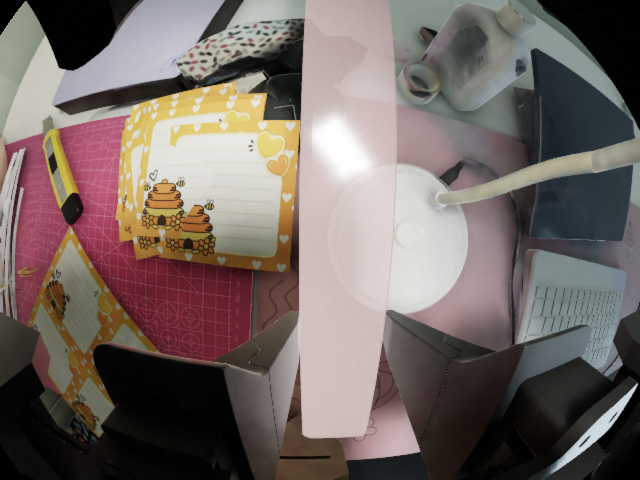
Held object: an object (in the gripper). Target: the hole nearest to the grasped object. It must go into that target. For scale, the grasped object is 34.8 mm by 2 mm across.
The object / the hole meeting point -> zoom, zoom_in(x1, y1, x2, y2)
zoom_in(180, 140, 520, 480)
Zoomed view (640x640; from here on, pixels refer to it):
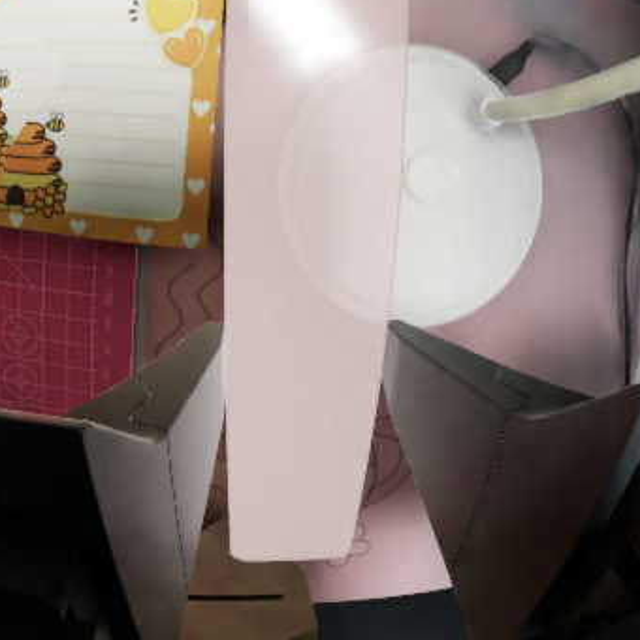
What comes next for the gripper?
Tilt the object's tail end 12° away from the camera, pivoting on its leading end. Twist it 2° counterclockwise, as seen from its tail end. Move the object 18.7 mm left and 6.8 mm away from the camera. Then slide it straight in.
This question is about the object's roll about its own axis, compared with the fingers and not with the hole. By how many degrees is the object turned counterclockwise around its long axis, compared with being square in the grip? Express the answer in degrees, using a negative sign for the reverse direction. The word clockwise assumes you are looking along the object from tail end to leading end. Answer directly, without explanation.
0
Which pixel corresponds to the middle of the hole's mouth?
(229, 598)
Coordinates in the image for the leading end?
(290, 558)
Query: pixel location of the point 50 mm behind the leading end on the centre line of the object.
(300, 438)
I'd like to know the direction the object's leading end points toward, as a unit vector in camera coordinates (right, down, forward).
[-0.02, 0.98, 0.19]
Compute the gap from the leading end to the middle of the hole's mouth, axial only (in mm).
26.4 mm
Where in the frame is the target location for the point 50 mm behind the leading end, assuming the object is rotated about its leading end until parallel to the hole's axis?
(295, 416)
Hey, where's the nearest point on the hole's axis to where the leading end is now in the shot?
(227, 543)
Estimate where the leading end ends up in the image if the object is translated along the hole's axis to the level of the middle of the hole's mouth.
(287, 612)
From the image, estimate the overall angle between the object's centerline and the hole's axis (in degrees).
12°
